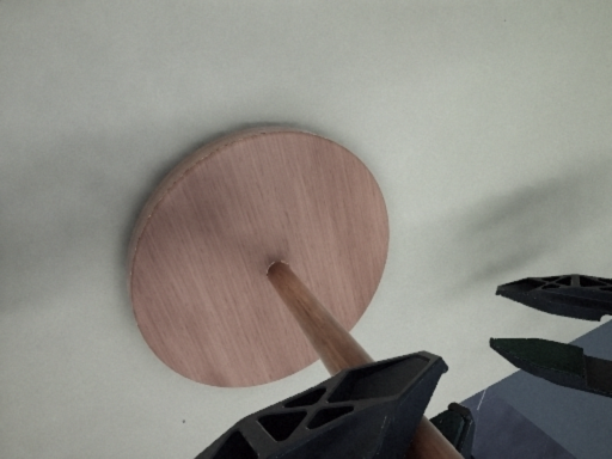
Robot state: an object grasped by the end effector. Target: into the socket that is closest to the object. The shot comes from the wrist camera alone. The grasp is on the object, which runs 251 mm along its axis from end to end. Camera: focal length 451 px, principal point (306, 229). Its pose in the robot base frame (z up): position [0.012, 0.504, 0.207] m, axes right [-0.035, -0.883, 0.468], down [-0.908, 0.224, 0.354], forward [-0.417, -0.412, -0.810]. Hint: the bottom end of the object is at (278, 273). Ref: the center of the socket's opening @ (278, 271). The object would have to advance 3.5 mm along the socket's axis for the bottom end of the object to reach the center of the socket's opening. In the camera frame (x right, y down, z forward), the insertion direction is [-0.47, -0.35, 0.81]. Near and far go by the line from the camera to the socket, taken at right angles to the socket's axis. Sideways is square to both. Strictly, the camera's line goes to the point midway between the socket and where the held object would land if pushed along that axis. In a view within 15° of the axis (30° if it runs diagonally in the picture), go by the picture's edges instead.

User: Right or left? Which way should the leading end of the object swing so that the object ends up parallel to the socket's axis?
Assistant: left
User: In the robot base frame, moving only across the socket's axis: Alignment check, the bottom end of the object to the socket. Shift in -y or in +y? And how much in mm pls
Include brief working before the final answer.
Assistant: Move right ≈ 0.5 mm, along [0.56, -0.83, 0.00]
Move away from the camera ≈ 2.0 mm, along [-0.83, -0.56, 0.00]
y: 0.5 × -0.83 + 2.0 × -0.56 = -1.5 mm
So: -y, 1.5 mm
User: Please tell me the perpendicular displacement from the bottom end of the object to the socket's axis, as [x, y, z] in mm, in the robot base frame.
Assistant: [-1.4, -1.5, 0.0]
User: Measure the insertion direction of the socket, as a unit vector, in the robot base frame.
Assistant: [0.00, 0.00, -1.00]
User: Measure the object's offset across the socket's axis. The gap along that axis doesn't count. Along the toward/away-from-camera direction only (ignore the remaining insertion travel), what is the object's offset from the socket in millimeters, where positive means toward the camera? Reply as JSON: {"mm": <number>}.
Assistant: {"mm": 2.0}
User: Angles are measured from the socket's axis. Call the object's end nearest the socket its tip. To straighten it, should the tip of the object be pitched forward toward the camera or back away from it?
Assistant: The tip should be pitched forward toward the camera.
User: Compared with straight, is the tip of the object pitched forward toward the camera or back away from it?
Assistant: The tip is pitched back away from the camera.
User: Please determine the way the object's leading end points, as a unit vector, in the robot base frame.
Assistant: [-0.26, -0.22, -0.94]
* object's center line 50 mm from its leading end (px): (300, 302)
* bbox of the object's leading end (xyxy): [266, 261, 289, 284]
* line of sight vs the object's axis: 17°
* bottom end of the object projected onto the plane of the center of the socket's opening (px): (275, 270)
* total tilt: 20°
